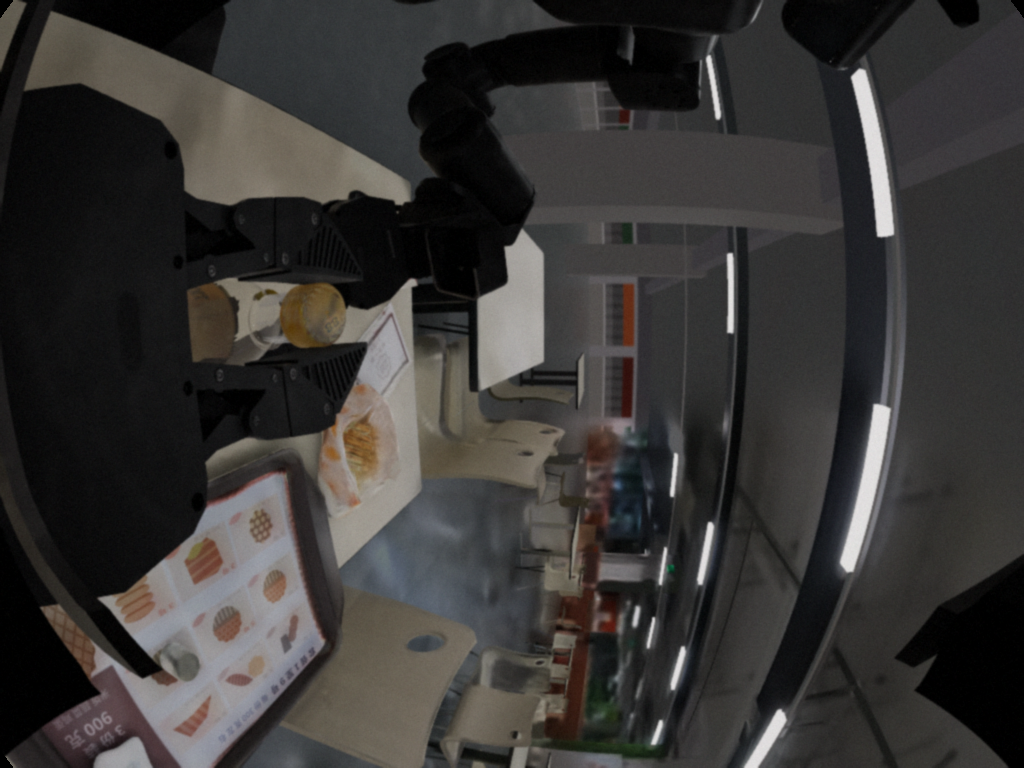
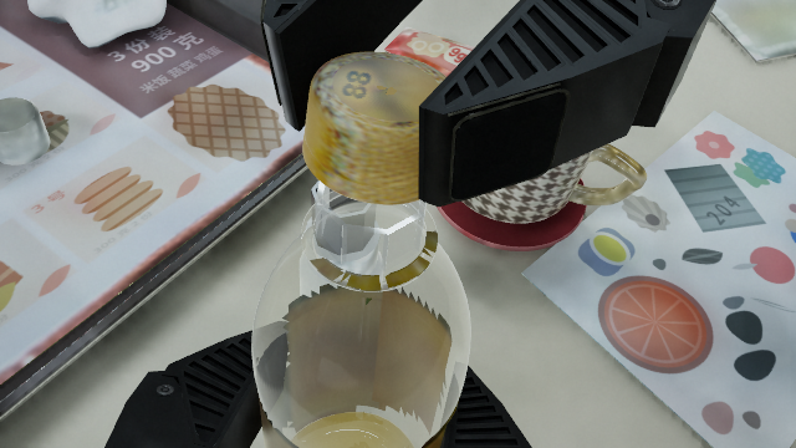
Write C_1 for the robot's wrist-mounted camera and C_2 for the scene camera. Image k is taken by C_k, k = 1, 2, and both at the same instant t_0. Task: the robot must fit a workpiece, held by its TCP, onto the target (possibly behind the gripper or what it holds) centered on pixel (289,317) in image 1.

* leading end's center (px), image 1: [303, 316]
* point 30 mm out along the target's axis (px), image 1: [336, 313]
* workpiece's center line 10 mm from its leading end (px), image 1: [316, 315]
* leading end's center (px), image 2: [376, 157]
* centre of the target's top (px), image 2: [373, 189]
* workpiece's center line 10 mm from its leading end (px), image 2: [383, 117]
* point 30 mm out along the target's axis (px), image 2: [381, 81]
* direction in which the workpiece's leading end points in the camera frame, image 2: [-0.16, 0.73, 0.66]
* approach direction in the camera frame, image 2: [-0.08, 0.64, 0.76]
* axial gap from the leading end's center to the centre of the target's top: 9.7 mm
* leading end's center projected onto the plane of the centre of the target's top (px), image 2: [374, 188]
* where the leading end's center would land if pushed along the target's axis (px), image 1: [288, 317]
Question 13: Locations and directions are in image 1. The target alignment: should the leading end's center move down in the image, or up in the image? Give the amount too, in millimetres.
0.0 mm
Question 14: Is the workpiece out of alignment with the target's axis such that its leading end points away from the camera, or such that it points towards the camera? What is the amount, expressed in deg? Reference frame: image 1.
9 deg away
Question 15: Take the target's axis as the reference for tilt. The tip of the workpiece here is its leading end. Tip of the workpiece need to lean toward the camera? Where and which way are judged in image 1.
Yes
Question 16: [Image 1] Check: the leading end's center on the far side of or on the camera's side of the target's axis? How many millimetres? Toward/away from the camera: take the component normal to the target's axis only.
0.4 mm to the camera's side
